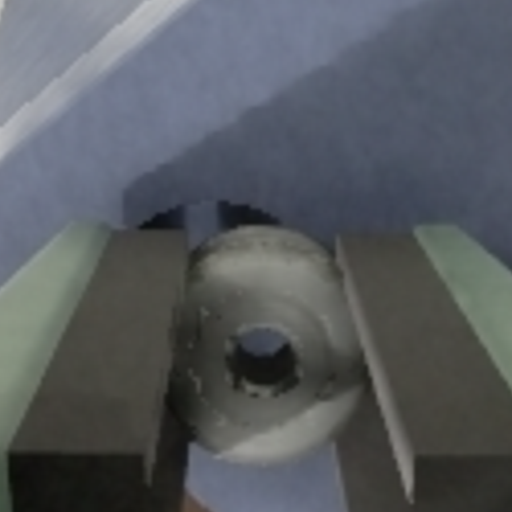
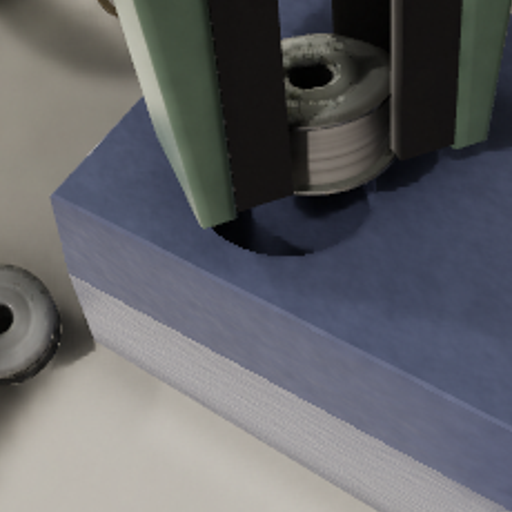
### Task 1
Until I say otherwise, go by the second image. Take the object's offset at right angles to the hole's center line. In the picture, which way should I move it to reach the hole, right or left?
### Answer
left
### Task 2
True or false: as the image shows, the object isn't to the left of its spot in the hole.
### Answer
True
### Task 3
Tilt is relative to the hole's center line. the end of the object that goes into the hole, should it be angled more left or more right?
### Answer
left
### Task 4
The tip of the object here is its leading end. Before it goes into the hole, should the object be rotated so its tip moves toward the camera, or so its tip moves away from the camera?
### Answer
It should be rotated so its tip moves away from the camera.
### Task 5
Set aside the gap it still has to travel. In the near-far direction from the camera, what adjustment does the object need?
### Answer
Move it nearer the camera.
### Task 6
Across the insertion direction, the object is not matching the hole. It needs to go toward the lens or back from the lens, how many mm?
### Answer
Toward the lens, 2 mm.
